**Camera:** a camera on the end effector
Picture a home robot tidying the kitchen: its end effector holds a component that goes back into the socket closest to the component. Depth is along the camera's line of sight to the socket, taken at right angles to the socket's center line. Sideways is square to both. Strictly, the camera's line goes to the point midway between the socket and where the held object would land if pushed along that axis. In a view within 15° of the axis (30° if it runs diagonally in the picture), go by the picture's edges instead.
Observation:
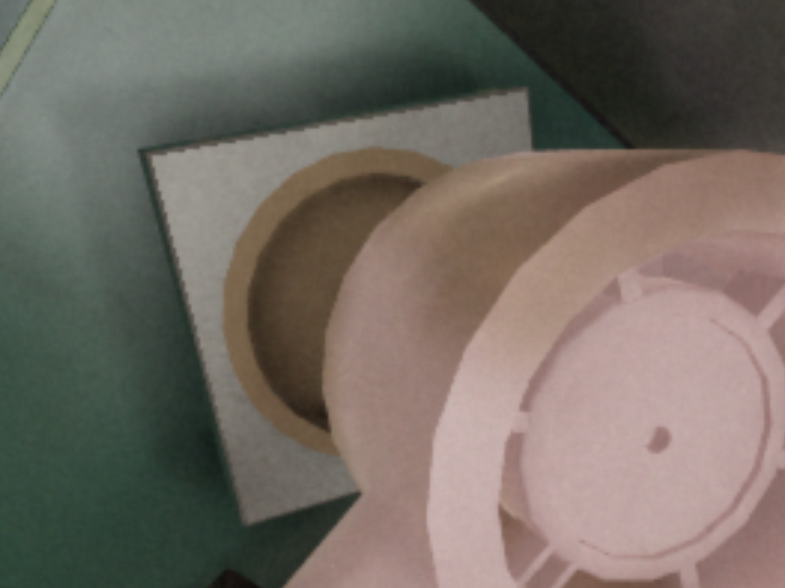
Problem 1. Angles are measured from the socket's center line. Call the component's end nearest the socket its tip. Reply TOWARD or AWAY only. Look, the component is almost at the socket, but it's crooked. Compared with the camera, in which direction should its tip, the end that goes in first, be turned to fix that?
TOWARD
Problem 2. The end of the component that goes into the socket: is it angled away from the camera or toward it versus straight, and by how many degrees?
Away from the camera, 3°
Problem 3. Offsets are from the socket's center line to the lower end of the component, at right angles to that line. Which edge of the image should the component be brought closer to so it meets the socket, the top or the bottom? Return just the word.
bottom
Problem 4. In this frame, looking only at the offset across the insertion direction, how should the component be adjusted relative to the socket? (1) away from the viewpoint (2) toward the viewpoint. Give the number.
1
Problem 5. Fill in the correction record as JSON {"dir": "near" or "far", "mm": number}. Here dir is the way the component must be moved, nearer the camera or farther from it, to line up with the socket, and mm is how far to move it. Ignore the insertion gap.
{"dir": "far", "mm": 12}
